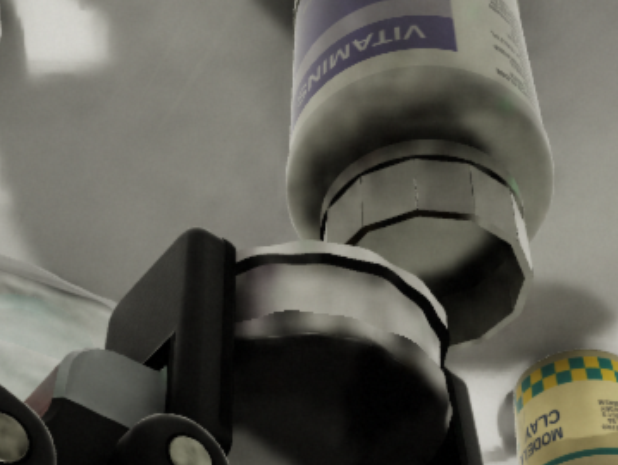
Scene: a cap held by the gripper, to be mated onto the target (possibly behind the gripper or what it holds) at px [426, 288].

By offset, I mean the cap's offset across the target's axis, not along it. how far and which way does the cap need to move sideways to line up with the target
18 mm right
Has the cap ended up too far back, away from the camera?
No
